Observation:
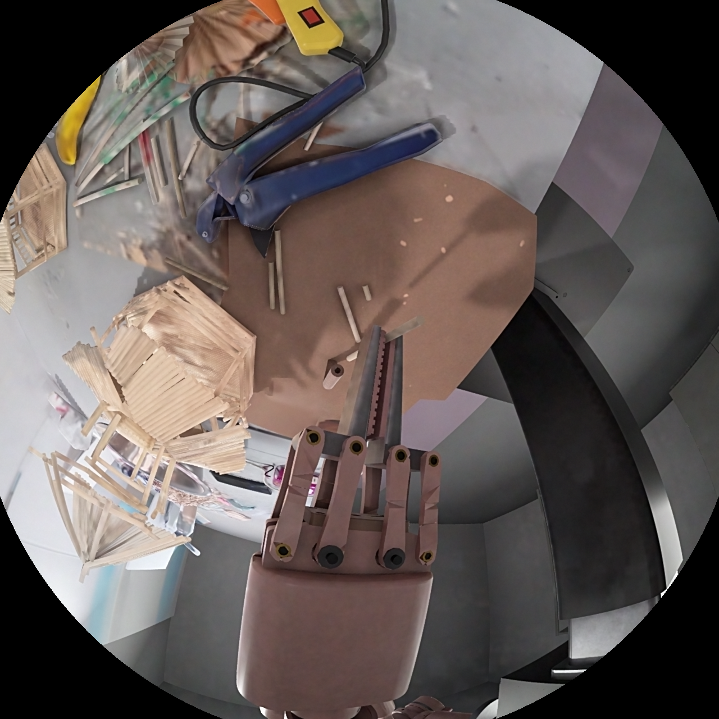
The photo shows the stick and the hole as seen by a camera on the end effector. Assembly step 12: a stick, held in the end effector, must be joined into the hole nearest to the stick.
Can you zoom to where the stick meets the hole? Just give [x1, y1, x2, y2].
[300, 300, 400, 400]
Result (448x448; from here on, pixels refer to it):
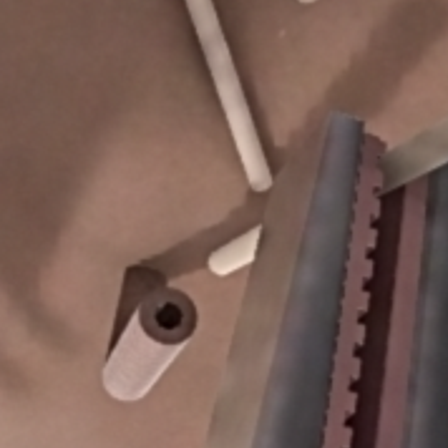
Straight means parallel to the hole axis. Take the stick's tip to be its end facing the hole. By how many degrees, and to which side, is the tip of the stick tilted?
5° to the left
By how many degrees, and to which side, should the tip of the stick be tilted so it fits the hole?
5° to the right
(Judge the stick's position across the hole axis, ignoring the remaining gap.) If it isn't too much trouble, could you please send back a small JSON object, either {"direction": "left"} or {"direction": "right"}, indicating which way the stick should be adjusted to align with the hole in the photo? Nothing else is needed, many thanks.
{"direction": "left"}
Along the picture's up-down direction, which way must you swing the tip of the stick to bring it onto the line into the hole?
Downward
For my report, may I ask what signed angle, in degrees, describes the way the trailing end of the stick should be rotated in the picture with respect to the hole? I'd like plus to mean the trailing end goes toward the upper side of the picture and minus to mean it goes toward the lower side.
+8°
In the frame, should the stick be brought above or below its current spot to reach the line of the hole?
Below
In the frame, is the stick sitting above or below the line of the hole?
Above
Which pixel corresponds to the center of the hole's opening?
(168, 315)
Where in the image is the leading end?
(220, 262)
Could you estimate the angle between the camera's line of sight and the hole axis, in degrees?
18
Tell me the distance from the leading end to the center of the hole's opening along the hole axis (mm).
13
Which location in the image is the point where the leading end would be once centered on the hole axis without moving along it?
(181, 296)
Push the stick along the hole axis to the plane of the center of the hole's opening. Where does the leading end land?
(205, 282)
